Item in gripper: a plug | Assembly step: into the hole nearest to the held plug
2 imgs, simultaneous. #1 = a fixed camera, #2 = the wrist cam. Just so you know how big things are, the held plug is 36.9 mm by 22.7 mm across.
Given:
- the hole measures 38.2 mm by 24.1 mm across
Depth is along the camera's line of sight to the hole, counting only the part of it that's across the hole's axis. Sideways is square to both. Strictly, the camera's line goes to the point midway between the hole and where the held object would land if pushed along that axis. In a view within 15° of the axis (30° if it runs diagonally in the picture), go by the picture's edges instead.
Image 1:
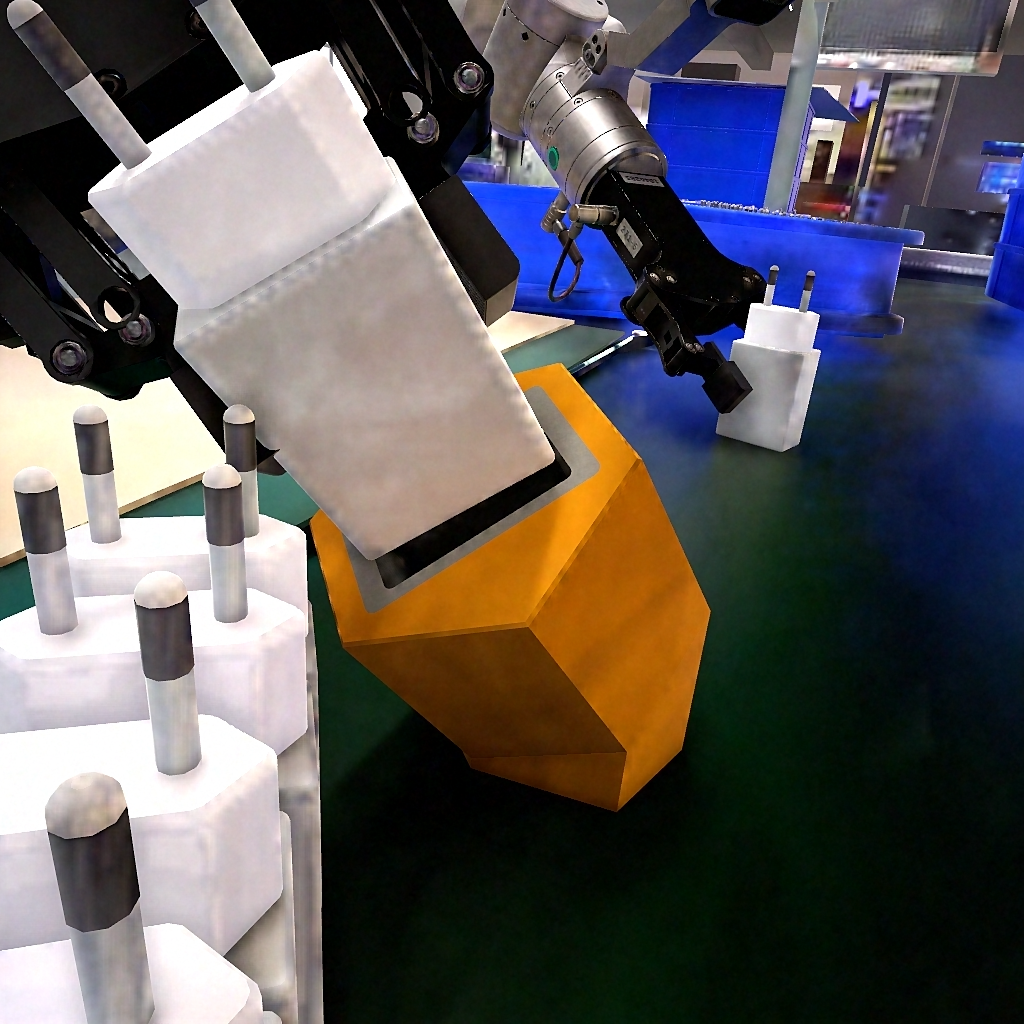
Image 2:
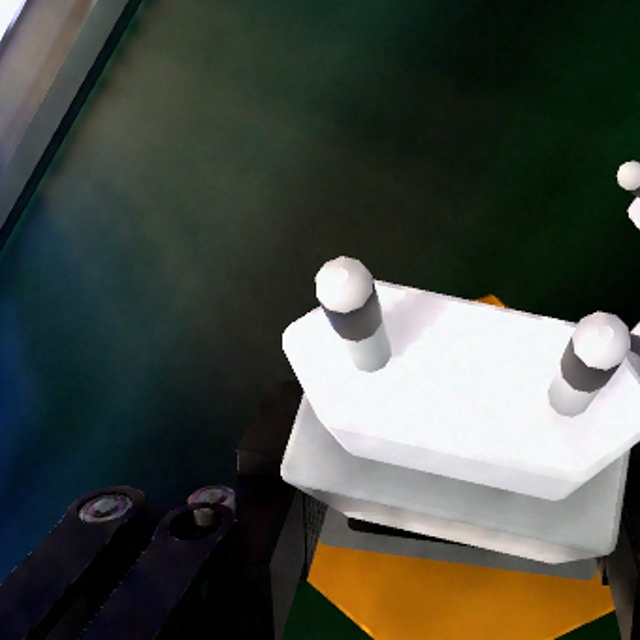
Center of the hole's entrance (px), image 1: (458,492)
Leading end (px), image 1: (449,475)
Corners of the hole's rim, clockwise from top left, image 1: (357,508), (523,402), (574,473), (386,592)
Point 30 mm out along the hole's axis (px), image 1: (372,374)
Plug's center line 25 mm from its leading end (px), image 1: (376,371)
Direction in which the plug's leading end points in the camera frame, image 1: [0.41, 0.62, 0.67]
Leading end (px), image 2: (465,470)
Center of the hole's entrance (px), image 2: (467,472)
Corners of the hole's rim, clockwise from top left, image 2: (371,391), (581,419), (570,560), (345,529)
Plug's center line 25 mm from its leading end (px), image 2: (466,447)
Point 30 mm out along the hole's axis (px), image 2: (472,435)
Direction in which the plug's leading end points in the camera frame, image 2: [-0.03, 0.38, 0.92]
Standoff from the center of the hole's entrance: 4.2 mm
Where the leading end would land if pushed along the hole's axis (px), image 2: (464,475)
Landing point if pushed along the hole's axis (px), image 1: (460,489)
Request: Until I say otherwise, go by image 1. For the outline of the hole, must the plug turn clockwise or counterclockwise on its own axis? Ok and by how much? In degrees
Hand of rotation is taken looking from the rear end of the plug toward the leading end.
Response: 5° counterclockwise
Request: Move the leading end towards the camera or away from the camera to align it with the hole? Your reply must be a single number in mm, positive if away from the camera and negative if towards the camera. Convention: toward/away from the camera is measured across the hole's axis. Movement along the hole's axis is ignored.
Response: -0.5
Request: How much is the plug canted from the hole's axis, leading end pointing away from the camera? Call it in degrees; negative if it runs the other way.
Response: -2
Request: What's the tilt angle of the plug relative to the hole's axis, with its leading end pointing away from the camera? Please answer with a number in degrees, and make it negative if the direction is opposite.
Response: -2
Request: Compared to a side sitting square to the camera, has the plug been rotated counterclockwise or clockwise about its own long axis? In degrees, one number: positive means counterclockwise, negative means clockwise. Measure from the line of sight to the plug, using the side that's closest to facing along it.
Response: -10
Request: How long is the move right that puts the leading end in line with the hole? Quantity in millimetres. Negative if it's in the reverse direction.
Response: -0.5
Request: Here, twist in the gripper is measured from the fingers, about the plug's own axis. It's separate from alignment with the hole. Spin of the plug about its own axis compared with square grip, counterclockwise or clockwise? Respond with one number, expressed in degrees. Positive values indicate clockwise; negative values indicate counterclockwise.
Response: 11
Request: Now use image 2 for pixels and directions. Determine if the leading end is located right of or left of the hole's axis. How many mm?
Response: 0.5 mm left
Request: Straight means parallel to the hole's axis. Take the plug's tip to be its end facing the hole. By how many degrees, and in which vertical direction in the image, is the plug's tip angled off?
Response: 2° up
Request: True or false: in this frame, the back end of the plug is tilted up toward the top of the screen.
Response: False
